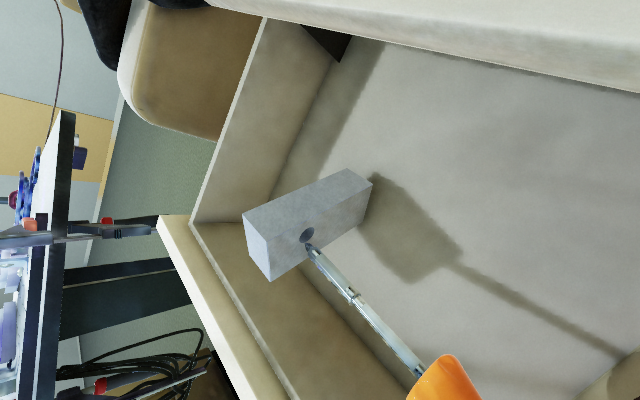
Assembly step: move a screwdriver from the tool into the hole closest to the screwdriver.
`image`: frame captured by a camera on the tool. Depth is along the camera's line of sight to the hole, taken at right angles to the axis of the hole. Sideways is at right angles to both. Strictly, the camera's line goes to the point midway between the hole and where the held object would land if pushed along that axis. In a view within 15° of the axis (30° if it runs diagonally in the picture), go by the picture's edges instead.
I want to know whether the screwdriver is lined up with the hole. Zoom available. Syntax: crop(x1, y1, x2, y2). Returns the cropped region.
crop(250, 190, 350, 290)
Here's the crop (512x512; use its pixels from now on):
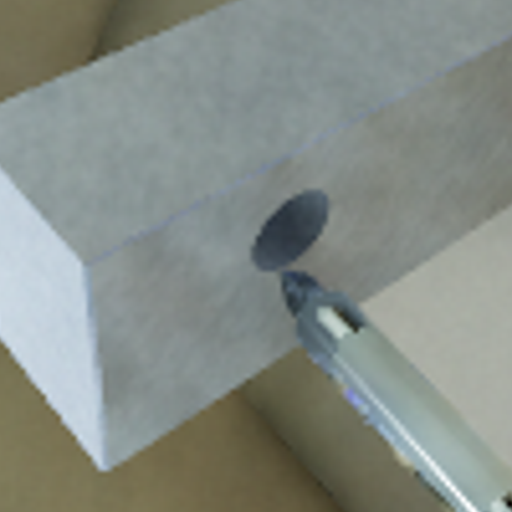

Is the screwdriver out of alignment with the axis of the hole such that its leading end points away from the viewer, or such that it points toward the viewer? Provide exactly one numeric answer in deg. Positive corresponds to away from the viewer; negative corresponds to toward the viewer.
12.4

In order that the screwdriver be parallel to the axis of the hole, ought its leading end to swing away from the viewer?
No
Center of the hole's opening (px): (291, 231)
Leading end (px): (281, 272)
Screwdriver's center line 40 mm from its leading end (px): (445, 454)
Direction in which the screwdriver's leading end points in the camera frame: [-0.55, -0.43, 0.72]
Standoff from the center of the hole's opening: 2.6 mm
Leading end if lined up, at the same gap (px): (303, 241)
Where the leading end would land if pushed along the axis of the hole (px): (270, 261)
